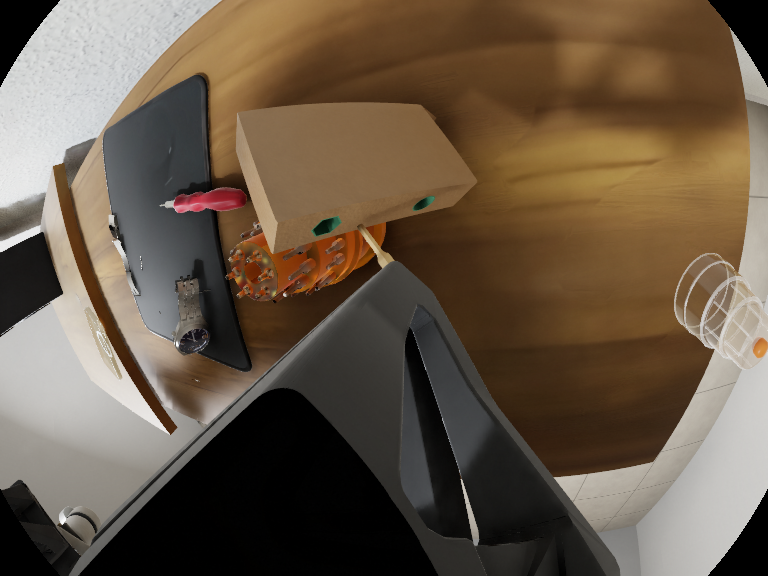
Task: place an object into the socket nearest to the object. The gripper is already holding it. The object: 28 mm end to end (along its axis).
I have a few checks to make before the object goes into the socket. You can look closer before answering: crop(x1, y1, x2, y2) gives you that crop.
crop(280, 170, 440, 330)
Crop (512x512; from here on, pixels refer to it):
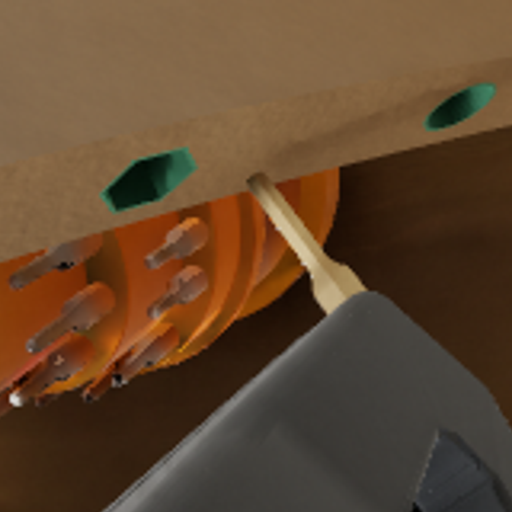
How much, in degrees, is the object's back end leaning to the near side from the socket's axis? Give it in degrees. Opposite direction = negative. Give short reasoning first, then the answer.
If it were straight, the object would be seen about 68° from end-on
It's seen about 77° from end-on
Its back end leans 77 - 68 = 9° to the far side, so its leading end points to the near side
=> -9
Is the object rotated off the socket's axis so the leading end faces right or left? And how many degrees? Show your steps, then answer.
Leading end at [251, 174]
10 mm back along its center line: [323, 272]
If it were straight, that would be at [305, 278]
The difference has a component of 20.2 px right
At about 12.59 px/mm, that's 20.2 / 12.59 = 1.6 mm
Its back end leans asin(1.6 / 10) = 9° that way, so its leading end points left
=> left, 9°
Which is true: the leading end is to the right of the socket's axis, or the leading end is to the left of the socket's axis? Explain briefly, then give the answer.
Leading end at [251, 174], socket at [148, 181]
Gap along the axis ≈ 0.5 mm
Pushed straight in, it lands at [248, 168]
Its miss has a component of 94.6 px right
Scale that way ≈ 12.83 px/mm
Offset = 94.6 / 12.83 = 7.4 mm
=> right
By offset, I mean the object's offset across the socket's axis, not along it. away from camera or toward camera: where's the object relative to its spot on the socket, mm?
away from camera, 6.7 mm
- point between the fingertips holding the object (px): [390, 366]
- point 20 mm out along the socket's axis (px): [264, 419]
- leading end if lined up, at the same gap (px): [151, 186]
